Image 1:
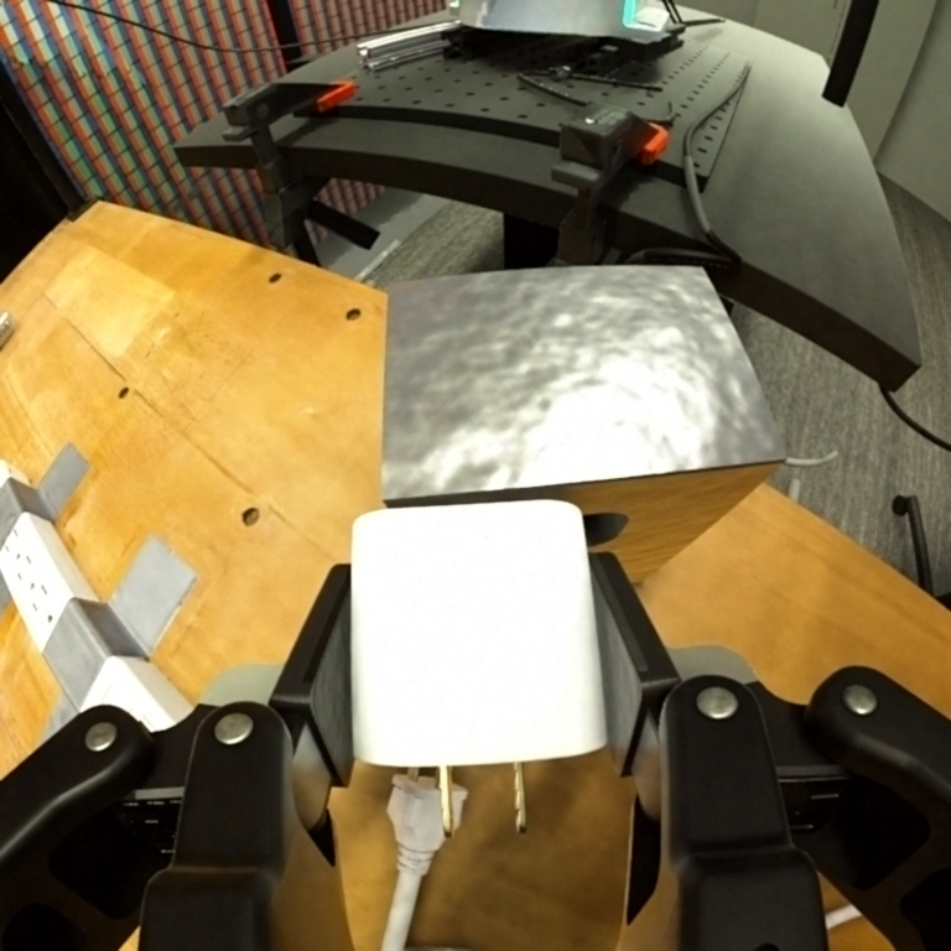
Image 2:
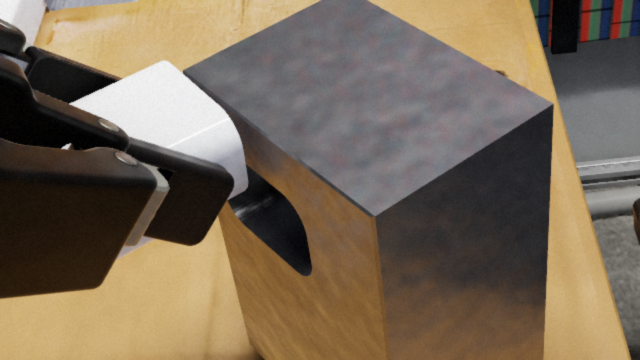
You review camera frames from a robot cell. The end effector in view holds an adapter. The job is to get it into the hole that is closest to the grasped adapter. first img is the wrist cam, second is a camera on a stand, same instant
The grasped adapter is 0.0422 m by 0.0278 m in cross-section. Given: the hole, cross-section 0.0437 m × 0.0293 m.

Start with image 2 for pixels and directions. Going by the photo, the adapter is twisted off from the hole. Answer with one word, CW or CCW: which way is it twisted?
CW
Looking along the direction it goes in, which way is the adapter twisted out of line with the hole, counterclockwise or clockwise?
It's twisted 3° clockwise out of line.
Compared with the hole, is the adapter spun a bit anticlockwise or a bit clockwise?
clockwise
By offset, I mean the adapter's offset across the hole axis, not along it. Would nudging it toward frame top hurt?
Yes
